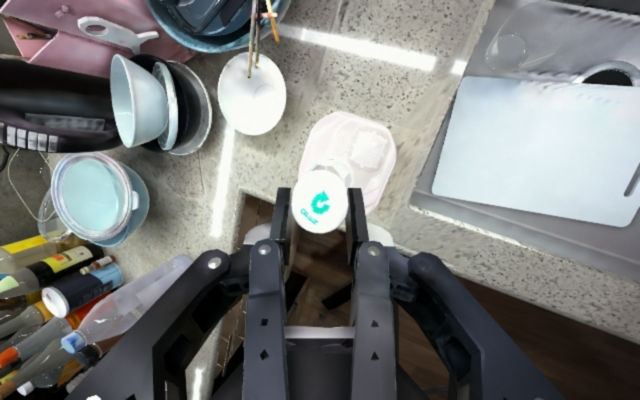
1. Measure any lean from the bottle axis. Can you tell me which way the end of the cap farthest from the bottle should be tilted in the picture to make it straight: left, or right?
Left
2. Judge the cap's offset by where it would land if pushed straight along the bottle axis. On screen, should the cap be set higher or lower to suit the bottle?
higher
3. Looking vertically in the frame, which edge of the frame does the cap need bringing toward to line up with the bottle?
The top edge
